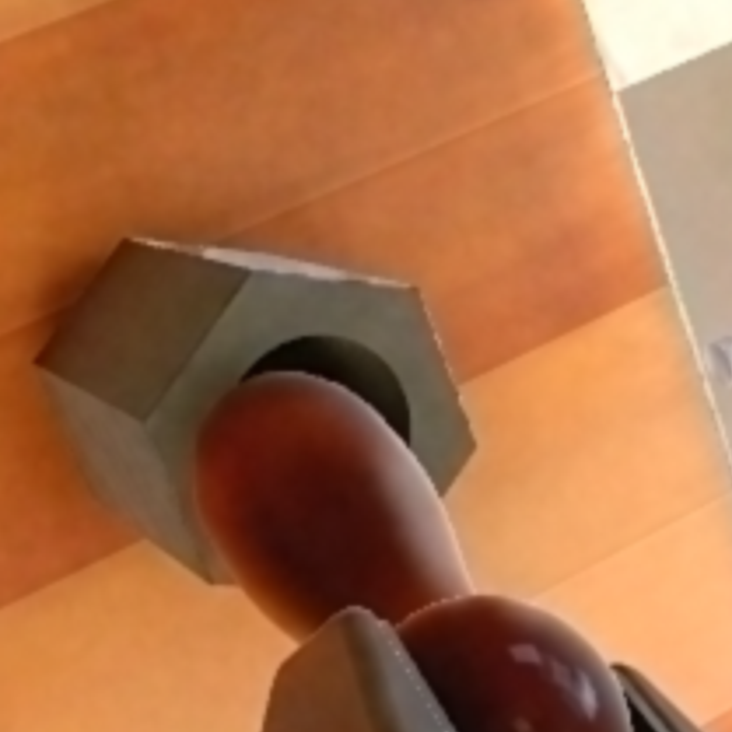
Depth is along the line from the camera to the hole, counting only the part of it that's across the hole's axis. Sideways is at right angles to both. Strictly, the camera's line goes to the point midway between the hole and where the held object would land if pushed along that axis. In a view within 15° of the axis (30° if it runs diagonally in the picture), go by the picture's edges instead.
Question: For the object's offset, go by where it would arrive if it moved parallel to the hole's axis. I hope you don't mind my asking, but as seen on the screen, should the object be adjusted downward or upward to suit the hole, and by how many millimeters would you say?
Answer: Upward, 3.4 mm
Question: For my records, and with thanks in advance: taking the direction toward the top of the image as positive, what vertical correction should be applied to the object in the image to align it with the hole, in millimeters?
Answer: +3.4 mm
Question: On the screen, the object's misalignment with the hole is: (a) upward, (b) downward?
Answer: (b) downward
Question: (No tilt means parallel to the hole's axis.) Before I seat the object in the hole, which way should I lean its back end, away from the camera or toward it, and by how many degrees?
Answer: Away from the camera, by 4 degrees.
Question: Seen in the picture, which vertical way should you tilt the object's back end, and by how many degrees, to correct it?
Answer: Up, 9°
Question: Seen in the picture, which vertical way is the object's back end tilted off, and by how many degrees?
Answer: Down, 9°
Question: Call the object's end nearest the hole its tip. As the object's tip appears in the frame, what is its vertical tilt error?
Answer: Tip tilted up
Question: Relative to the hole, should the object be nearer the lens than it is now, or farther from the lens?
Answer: Farther
